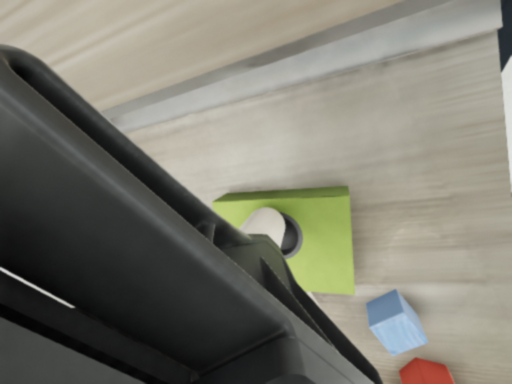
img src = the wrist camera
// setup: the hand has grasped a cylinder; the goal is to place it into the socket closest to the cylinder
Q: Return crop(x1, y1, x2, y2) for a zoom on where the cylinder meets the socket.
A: crop(200, 150, 320, 270)
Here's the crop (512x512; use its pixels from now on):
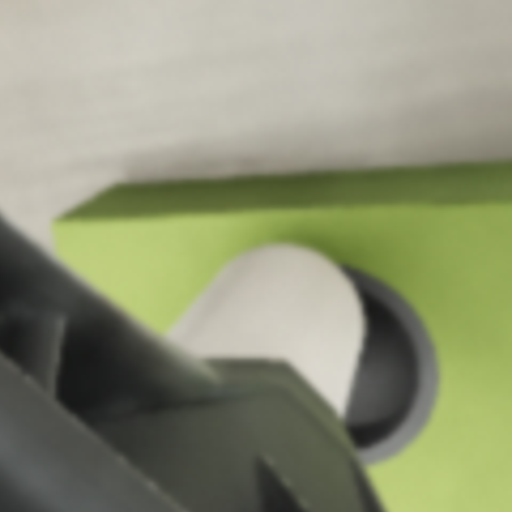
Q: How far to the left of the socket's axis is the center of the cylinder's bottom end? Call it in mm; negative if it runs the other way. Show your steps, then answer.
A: Leading end at (282, 322), socket at (327, 367)
Gap along the axis ≈ 3.5 mm
Pushed straight in, it lands at (288, 315)
Its miss has a component of 40.6 px to the left
Scale that way ≈ 5.34 px/mm
Offset = 40.6 / 5.34 = 7.6 mm
So: 7.6
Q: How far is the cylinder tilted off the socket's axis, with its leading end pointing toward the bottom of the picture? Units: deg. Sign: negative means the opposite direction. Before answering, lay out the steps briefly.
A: Leading end at (282, 322)
10 mm back along its center line: (274, 339)
If it were straight, that would be at (267, 343)
The difference has a component of 4.5 px toward the top of the picture
At about 5.43 px/mm, that's 4.5 / 5.43 = 0.8 mm
Its tail end leans asin(0.8 / 10) = 5° that way, so its leading end points toward the bottom of the picture
So: 5
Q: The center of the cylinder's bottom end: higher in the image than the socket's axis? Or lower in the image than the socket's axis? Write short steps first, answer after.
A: Leading end at (282, 322), socket at (327, 367)
Gap along the axis ≈ 3.5 mm
Pushed straight in, it lands at (288, 315)
Its miss has a component of 47.2 px toward the top of the picture
Scale that way ≈ 5.08 px/mm
Offset = 47.2 / 5.08 = 9.3 mm
So: Higher
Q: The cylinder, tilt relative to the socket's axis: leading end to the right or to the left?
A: Left
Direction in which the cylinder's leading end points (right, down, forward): [0.19, -0.16, 0.97]
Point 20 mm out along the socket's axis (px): (300, 415)
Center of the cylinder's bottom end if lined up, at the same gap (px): (323, 375)
